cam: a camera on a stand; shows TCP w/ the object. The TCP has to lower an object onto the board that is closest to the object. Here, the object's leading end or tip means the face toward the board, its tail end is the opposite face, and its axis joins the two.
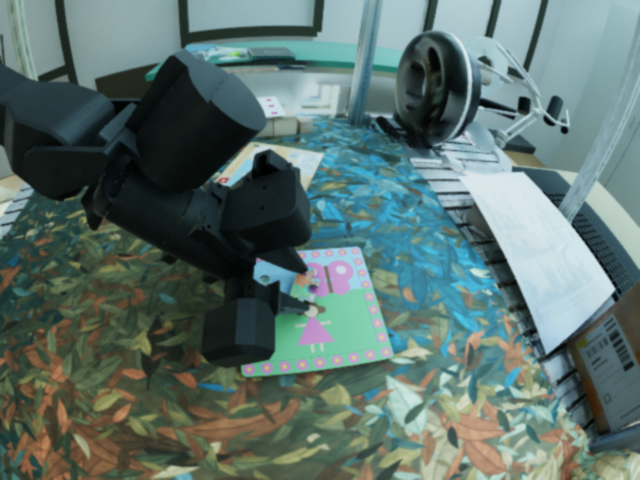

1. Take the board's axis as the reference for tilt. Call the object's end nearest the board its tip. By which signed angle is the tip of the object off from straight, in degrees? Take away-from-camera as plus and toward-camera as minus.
+6°

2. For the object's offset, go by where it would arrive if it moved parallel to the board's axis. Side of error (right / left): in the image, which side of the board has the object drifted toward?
Left

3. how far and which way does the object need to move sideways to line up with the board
6 mm right

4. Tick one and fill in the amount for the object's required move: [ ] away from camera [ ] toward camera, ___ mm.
Toward camera, 15 mm
